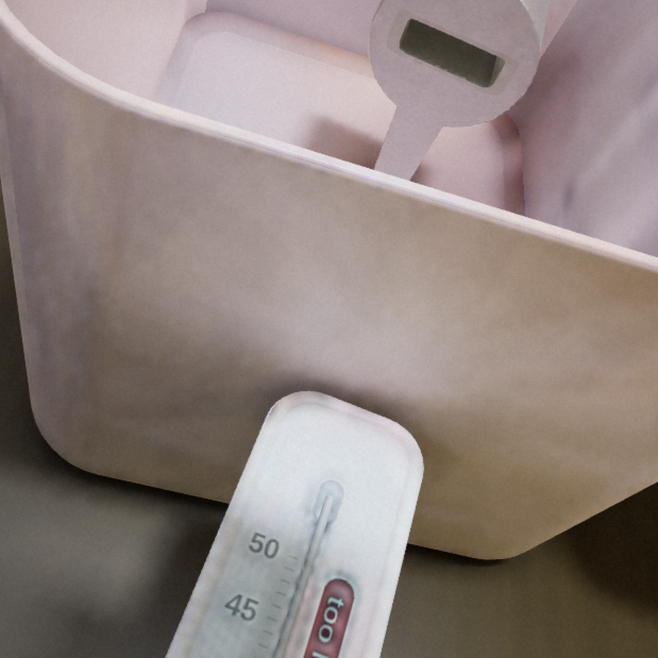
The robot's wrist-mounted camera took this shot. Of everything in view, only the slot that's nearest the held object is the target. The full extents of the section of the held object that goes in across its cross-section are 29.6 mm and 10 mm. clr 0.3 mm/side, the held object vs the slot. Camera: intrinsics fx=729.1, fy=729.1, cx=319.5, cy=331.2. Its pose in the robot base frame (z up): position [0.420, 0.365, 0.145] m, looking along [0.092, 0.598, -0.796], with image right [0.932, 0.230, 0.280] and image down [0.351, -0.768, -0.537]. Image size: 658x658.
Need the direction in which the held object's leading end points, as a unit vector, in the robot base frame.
[0.07, 1.00, -0.02]
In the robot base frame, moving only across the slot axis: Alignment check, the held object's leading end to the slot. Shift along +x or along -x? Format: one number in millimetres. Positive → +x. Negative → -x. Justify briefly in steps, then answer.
Move right ≈ -3.7 mm, along [0.99, -0.05, 0.15]
Move farther from the camera ≈ -2.3 mm, along [0.15, -0.01, -0.99]
x: -3.7 × 0.99 + -2.3 × 0.15 = -4.0 mm
So: -4.0
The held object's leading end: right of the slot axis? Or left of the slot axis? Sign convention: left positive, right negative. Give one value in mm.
-3.7
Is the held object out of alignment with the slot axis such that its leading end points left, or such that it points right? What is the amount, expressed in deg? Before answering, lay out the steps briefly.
Leading end at x=352, y=417
30 mm back along its center line: x=303, y=565
If it were straight, that would be at x=305, y=568
The difference has a component of 2.9 px left
At about 6.18 px/mm, that's 2.9 / 6.18 = 0.5 mm
Its back end leans asin(0.5 / 30) = 1° that way, so its leading end points right
So: 1° right
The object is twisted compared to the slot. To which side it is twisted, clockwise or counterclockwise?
Counterclockwise
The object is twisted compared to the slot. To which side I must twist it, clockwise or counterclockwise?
Clockwise
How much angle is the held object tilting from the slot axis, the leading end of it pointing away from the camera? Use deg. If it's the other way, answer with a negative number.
1
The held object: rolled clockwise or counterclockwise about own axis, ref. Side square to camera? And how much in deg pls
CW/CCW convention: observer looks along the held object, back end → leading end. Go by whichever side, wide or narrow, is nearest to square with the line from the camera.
5° clockwise
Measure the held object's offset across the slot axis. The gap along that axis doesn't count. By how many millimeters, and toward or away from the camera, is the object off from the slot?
2.3 mm away from the camera.
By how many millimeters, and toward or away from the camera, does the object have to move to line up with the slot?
2.3 mm toward the camera.
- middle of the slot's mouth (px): x=450, y=54
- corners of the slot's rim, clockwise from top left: x=409, y=16, x=507, y=60, x=489, y=90, x=396, y=49
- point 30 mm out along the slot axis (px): x=431, y=113
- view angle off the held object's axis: 57°
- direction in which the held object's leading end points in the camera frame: [0.29, -0.73, 0.62]
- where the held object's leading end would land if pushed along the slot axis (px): x=460, y=65
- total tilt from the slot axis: 1°
